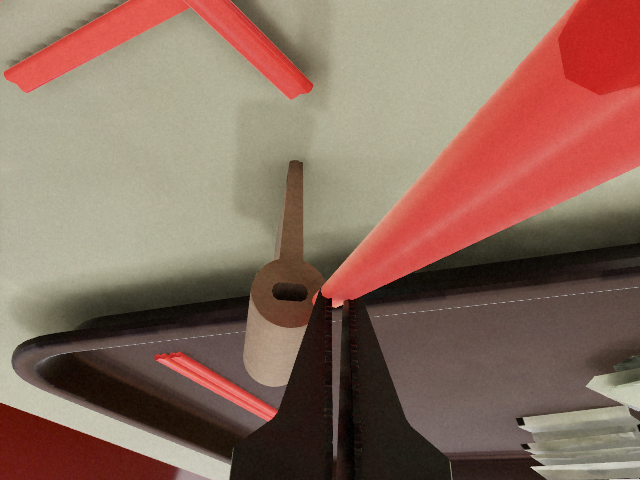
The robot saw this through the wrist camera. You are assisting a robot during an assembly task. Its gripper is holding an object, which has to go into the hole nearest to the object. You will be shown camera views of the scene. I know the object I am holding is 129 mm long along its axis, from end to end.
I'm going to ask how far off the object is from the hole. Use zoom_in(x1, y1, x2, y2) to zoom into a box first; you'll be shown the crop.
zoom_in(240, 200, 410, 370)
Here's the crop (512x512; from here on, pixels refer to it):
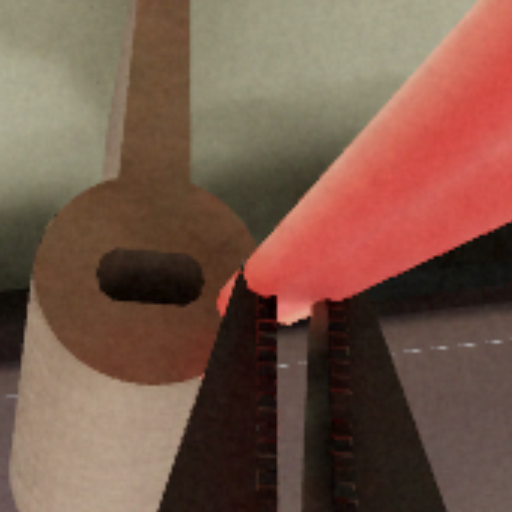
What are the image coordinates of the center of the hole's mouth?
(150, 276)
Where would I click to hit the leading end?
(261, 304)
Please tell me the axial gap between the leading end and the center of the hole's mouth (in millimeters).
1.5
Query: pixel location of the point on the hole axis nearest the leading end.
(152, 268)
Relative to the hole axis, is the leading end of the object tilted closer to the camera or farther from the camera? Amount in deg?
21.3° farther
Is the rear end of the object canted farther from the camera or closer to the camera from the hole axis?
closer
